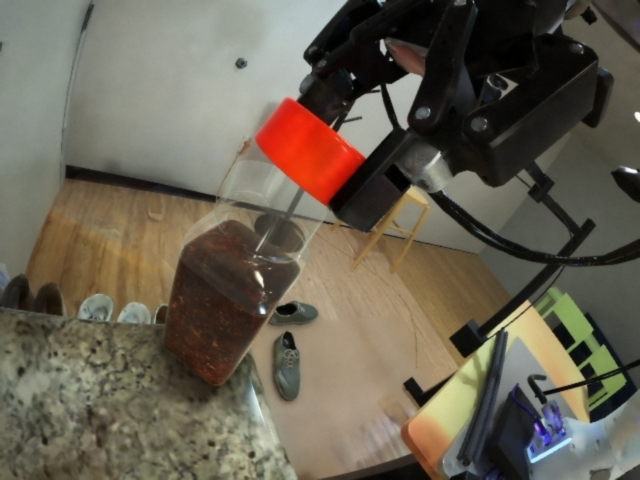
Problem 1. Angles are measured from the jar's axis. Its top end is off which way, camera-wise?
Away from the camera.
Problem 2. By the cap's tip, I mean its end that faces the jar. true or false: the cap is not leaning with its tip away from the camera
true
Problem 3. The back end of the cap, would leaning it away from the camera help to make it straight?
No
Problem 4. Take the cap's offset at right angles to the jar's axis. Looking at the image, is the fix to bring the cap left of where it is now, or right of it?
The fix is to bring it left.
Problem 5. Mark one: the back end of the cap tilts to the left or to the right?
right
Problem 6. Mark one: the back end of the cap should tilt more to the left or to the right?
left
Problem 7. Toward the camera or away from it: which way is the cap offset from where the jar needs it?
Toward
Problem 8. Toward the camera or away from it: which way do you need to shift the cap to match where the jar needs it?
Away
